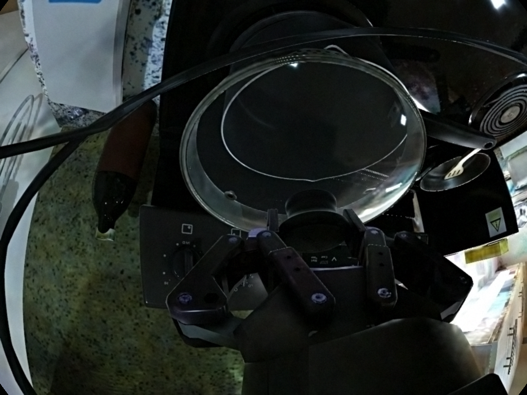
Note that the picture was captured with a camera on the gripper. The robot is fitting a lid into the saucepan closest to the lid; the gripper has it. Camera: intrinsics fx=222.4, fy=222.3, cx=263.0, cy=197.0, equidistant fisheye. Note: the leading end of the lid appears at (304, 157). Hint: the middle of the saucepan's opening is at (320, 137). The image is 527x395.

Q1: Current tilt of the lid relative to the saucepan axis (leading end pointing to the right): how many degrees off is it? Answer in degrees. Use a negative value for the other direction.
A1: -1
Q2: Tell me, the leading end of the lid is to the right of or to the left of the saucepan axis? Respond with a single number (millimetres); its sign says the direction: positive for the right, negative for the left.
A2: -19
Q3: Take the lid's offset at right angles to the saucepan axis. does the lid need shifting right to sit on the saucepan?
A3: yes
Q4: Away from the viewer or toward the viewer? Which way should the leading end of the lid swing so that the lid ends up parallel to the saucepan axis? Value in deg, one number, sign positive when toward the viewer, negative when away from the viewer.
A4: 15
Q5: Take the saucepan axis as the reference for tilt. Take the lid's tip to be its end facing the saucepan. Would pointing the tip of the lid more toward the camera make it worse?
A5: No
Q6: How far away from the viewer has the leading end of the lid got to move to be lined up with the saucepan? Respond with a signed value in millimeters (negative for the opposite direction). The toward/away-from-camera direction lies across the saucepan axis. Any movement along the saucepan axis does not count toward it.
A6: 22
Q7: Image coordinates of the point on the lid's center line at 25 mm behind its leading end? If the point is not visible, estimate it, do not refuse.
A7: (307, 178)
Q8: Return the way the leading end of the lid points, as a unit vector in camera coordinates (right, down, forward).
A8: [0.03, -0.81, 0.59]
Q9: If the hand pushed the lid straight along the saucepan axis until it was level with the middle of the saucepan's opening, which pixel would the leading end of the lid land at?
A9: (300, 127)
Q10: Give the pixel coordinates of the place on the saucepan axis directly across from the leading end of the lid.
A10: (325, 166)
